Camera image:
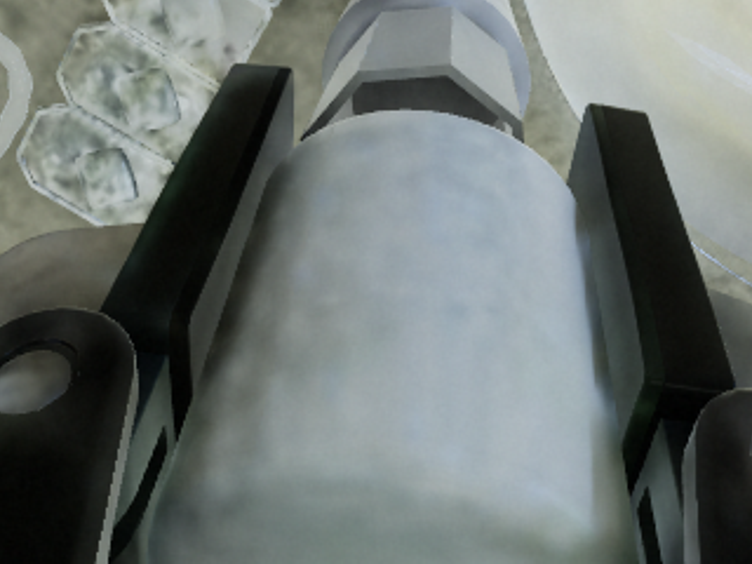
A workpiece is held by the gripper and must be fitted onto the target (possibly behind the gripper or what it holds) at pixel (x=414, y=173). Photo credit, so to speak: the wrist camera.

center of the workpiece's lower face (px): (421, 231)
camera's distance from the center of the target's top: 9.9 cm

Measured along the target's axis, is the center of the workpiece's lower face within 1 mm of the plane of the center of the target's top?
no
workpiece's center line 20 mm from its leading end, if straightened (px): (410, 351)

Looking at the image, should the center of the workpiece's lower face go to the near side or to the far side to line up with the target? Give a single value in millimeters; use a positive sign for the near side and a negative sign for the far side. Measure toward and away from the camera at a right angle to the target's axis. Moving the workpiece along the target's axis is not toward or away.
0.3

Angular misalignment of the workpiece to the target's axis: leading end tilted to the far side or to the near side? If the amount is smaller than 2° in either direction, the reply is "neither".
near side

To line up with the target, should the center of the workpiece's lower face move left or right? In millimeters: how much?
left, 1.6 mm

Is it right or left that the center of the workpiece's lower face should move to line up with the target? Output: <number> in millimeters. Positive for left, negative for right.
1.6
